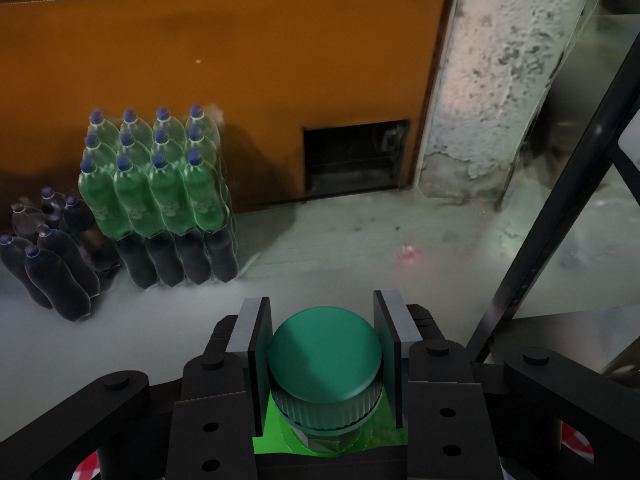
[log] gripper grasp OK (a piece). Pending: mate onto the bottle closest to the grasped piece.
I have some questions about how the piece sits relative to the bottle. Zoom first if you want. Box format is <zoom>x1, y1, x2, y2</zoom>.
<zoom>180, 240, 420, 480</zoom>
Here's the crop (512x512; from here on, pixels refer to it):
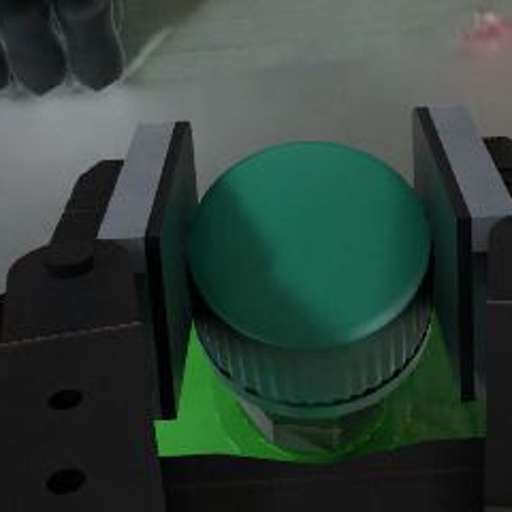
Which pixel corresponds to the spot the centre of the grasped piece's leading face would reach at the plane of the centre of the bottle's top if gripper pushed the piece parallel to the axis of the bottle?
(311, 369)
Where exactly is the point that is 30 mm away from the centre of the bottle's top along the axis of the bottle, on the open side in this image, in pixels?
(314, 266)
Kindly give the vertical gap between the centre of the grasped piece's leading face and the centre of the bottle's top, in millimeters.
26.2 mm
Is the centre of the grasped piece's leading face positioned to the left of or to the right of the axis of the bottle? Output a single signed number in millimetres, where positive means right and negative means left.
-0.2
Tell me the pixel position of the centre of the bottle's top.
(313, 345)
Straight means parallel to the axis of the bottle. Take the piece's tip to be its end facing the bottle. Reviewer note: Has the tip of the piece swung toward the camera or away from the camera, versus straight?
The tip has swung 9° toward the camera.
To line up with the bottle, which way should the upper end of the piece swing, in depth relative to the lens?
Toward the lens
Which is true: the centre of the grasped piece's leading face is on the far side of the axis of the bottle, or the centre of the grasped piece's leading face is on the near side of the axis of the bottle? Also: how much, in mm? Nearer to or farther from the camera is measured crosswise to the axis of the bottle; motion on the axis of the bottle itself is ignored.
near side, 3.7 mm
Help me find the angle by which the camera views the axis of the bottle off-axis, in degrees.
19°
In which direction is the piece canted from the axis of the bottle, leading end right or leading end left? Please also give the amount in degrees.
right, 2°
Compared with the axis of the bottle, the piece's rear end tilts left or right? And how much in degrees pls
left, 2°
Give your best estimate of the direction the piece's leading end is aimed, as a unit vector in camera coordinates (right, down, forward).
[0.04, 0.71, 0.70]
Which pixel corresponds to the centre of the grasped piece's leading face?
(312, 304)
